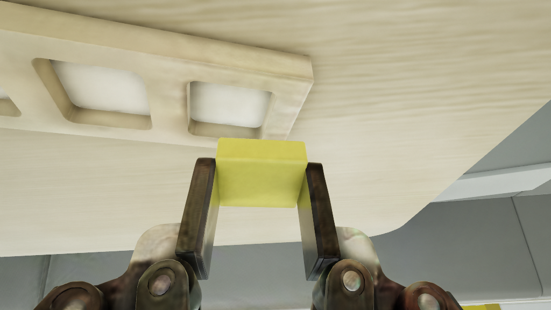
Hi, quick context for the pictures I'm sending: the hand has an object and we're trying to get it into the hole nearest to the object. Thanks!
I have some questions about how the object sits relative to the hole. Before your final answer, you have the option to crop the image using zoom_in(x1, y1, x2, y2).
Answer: zoom_in(120, 0, 400, 280)
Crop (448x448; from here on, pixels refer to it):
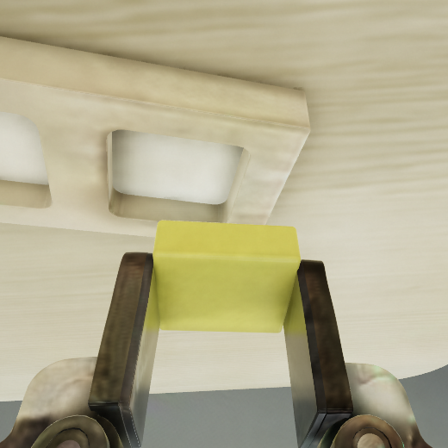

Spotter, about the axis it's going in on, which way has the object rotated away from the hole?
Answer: Counterclockwise

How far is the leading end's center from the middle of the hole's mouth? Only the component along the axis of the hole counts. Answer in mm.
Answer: 23.7 mm

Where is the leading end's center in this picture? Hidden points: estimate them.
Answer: (224, 263)

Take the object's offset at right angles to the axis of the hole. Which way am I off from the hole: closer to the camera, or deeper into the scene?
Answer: Deeper into the scene.

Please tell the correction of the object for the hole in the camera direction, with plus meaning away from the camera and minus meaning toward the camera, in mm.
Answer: -1.1 mm

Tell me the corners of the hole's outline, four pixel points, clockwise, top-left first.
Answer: (105, 126), (254, 148), (225, 229), (108, 216)

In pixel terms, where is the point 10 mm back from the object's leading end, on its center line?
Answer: (224, 295)

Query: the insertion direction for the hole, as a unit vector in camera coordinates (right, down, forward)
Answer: [-0.04, -0.85, 0.53]

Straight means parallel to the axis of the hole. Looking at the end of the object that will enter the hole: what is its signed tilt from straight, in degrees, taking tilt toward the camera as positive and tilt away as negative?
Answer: -11°

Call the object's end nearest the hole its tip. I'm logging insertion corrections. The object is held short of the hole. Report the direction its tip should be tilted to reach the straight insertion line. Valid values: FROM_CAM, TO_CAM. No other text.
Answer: TO_CAM

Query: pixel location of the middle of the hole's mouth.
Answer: (174, 185)

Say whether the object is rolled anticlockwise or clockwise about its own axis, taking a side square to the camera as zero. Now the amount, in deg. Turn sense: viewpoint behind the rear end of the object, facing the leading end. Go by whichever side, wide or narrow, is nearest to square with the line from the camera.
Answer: clockwise, 3°

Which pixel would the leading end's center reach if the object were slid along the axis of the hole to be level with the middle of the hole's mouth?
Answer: (223, 190)

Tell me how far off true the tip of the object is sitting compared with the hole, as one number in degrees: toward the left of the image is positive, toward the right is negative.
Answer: -2°

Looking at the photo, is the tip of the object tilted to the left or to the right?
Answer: To the right.

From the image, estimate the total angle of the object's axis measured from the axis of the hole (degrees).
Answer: 12°
